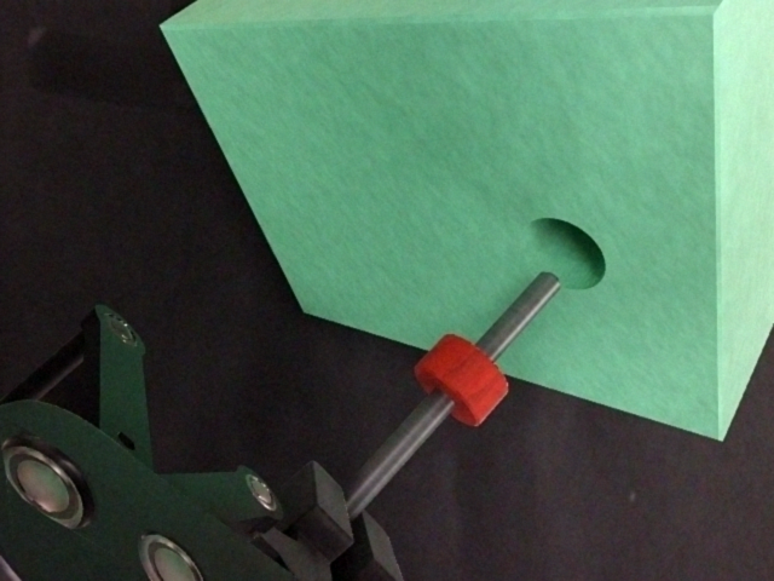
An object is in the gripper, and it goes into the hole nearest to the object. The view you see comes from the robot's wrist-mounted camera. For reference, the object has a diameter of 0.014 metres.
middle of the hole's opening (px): [561, 254]
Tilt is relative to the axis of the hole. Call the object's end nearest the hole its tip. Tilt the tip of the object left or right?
Left
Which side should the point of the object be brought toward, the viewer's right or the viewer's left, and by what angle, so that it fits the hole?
The viewer's left, 7°
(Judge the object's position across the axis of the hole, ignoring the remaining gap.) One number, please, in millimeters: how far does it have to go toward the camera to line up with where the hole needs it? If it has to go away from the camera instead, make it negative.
-2.5 mm
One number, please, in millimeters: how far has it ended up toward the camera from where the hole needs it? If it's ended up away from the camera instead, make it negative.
+2.5 mm
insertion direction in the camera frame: [0.56, -0.65, 0.51]
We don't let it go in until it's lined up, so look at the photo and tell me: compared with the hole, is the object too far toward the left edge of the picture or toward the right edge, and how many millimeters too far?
Toward the right edge, 1.1 mm
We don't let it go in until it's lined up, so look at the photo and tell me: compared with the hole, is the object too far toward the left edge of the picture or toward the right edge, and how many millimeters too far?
Toward the right edge, 1.1 mm
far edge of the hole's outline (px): [545, 278]
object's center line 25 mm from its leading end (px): [460, 379]
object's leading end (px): [553, 277]
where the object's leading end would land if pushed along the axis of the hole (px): [571, 250]
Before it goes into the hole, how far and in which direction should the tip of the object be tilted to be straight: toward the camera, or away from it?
13° away from the camera
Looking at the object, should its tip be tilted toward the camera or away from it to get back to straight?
away
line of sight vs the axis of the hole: 49°
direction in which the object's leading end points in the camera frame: [0.68, -0.68, 0.29]
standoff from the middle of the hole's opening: 7.6 mm
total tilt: 14°
